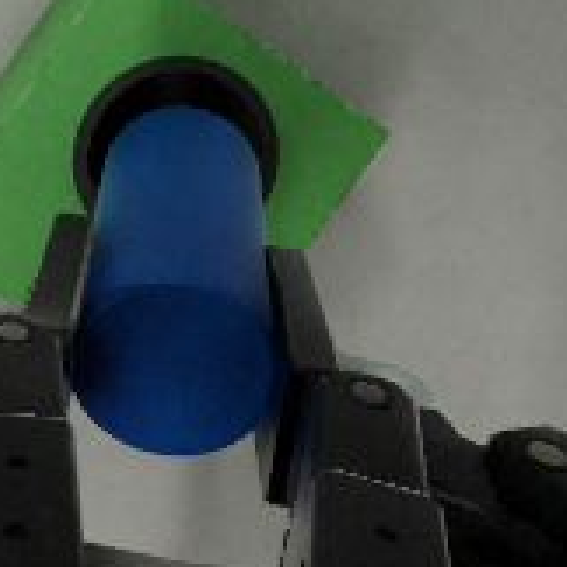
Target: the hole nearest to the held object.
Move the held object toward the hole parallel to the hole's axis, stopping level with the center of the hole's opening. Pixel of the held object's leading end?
[176, 168]

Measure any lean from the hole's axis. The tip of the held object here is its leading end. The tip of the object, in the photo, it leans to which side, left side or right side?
right

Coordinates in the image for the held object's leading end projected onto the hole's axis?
[181, 164]

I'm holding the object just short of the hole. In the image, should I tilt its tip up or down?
Down

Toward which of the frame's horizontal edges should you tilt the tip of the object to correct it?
Toward the bottom edge

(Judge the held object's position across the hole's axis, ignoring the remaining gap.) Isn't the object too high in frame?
No

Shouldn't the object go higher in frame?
Yes

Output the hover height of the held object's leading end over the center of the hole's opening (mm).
4.3

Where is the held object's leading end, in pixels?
[181, 175]

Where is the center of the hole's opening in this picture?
[176, 158]

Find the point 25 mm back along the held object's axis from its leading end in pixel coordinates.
[177, 241]

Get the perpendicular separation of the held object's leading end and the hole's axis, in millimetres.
2.1
